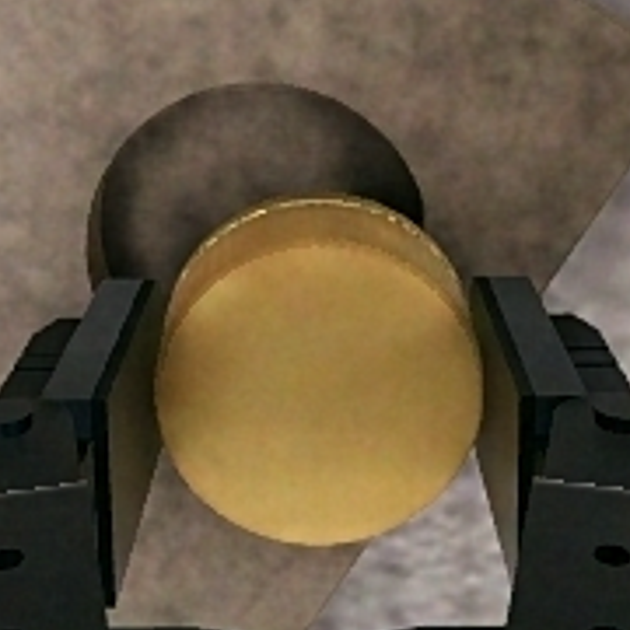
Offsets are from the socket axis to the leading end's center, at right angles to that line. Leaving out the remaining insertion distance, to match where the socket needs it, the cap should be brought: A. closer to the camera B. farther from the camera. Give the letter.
A

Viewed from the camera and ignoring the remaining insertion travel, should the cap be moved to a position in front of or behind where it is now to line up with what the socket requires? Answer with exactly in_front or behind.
in_front

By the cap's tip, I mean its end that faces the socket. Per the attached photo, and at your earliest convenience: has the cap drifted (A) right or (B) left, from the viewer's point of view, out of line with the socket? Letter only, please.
A

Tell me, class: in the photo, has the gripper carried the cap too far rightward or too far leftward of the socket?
It has carried it too far rightward.

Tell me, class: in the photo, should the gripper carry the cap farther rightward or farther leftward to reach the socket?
It should carry it farther leftward.
